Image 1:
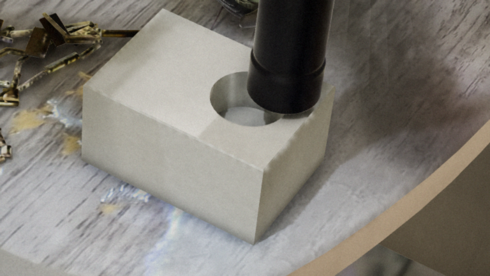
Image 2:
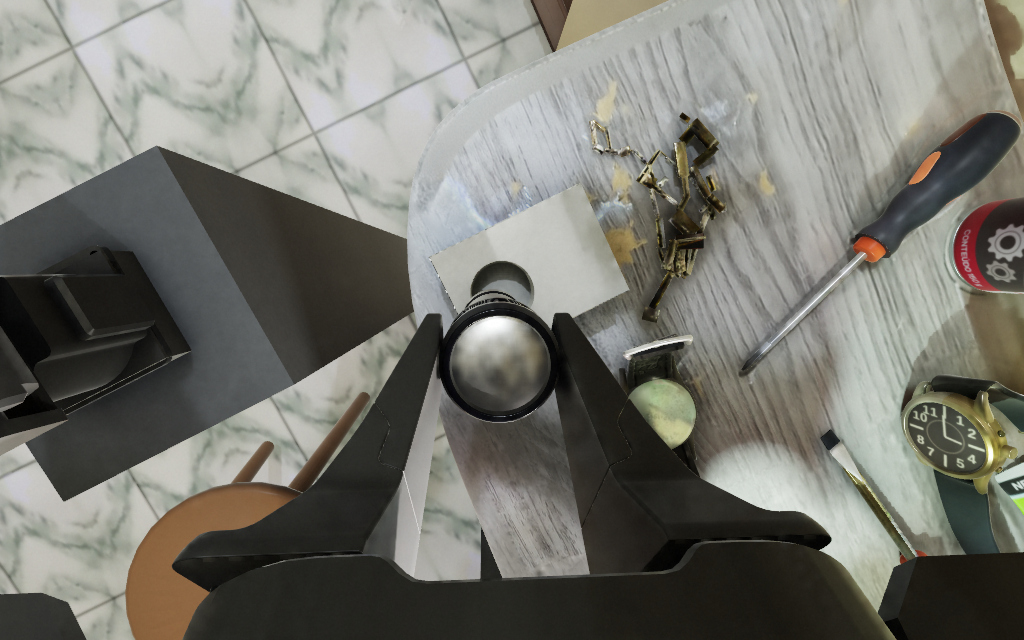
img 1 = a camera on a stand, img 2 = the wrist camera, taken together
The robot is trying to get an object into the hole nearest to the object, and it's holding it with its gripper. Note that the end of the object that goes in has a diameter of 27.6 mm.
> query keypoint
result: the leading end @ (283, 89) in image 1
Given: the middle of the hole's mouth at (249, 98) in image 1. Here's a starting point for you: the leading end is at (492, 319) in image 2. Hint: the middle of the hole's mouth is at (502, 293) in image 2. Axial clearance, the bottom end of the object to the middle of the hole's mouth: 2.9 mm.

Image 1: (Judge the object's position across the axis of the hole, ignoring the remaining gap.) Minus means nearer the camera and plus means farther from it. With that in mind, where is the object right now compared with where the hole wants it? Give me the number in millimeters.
+4.0 mm
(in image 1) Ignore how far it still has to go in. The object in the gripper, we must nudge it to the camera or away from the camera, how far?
To the camera, 4.0 mm.
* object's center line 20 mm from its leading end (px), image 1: (289, 48)
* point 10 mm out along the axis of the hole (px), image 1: (252, 78)
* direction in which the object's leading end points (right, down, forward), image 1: [-0.09, 0.72, 0.69]
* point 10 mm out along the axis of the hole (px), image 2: (503, 294)
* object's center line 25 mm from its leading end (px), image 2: (494, 326)
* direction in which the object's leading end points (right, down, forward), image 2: [-0.06, -0.11, 0.99]
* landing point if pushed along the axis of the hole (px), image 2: (492, 318)
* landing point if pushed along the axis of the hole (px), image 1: (282, 95)
